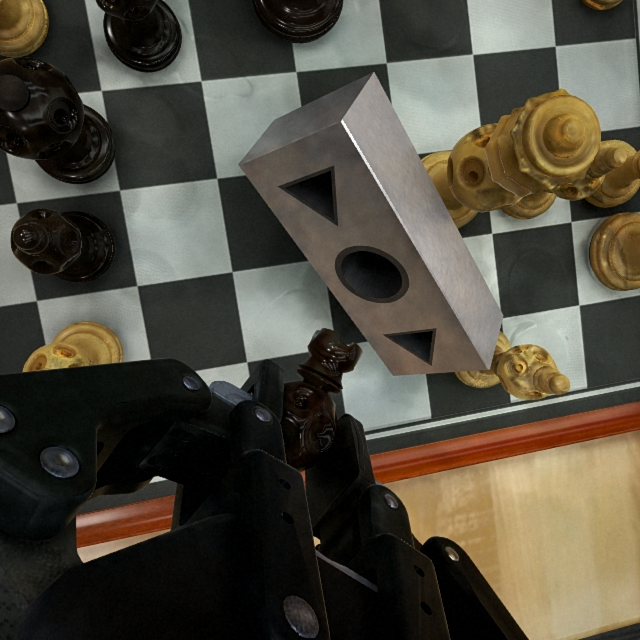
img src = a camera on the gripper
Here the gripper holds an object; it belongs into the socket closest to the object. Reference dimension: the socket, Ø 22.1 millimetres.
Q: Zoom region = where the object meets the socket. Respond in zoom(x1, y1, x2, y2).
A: zoom(170, 140, 470, 440)
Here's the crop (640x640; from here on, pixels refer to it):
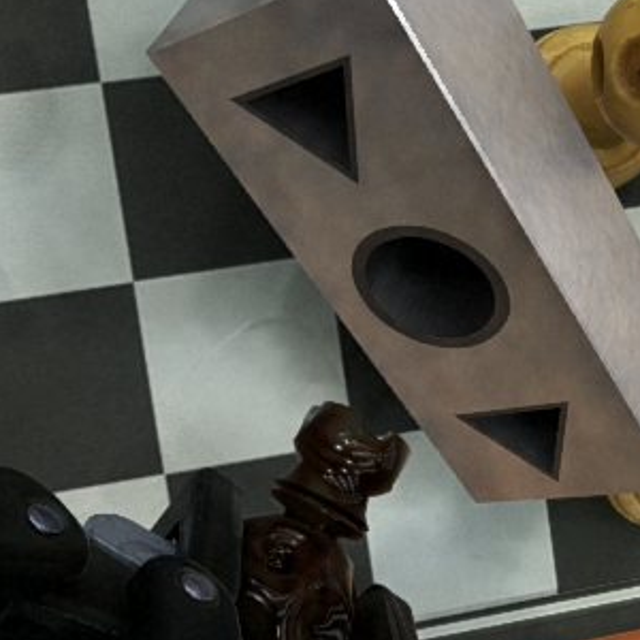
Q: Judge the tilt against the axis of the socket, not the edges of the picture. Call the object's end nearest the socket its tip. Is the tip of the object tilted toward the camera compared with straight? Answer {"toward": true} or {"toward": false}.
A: {"toward": true}
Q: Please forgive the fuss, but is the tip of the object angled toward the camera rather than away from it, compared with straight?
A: Yes
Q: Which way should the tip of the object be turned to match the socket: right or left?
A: Left
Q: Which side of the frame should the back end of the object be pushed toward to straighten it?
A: Right
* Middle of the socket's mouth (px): [428, 289]
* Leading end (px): [363, 426]
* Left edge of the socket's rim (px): [366, 260]
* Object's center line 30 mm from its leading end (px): [269, 609]
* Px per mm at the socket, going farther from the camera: 4.2
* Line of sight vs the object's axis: 75 degrees
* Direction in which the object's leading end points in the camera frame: [0.45, -0.85, 0.28]
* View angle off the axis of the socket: 48 degrees
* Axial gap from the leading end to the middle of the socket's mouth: 29.5 mm
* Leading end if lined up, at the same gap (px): [364, 425]
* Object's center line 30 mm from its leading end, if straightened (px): [284, 594]
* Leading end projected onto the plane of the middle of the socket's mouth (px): [427, 290]
